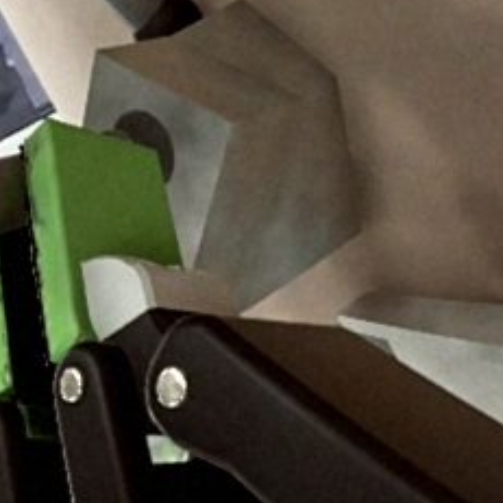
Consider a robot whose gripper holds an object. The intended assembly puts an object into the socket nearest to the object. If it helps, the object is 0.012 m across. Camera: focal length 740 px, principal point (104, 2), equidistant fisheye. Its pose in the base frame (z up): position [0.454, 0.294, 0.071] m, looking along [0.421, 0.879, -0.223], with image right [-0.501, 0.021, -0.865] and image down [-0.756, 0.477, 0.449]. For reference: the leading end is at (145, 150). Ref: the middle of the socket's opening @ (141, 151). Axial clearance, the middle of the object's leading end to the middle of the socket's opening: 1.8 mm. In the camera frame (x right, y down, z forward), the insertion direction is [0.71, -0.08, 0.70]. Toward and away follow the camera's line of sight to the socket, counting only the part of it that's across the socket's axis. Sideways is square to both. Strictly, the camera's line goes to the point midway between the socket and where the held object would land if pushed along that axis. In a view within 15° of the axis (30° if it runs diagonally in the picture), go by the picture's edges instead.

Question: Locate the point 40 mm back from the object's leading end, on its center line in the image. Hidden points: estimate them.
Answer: (7, 193)
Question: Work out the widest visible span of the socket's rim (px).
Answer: 85 px
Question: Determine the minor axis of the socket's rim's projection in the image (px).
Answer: 60 px
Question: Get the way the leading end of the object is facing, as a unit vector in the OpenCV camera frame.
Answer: [0.60, -0.02, 0.80]
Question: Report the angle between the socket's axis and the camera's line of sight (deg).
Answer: 45°
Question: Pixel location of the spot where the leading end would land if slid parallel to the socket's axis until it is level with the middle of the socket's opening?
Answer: (150, 148)
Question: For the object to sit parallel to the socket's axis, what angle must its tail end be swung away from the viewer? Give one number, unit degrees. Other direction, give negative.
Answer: 9
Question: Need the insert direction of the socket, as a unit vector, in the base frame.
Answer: [0.00, 0.59, -0.81]
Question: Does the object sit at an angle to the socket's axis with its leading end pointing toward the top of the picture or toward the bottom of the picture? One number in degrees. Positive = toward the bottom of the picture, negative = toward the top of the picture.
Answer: 0
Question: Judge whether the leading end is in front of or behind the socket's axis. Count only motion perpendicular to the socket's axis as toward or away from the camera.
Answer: In front
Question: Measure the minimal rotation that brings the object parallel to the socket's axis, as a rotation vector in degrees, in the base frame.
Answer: [-9, 2, 2]
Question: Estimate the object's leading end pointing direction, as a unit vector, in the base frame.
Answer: [0.05, 0.70, -0.71]
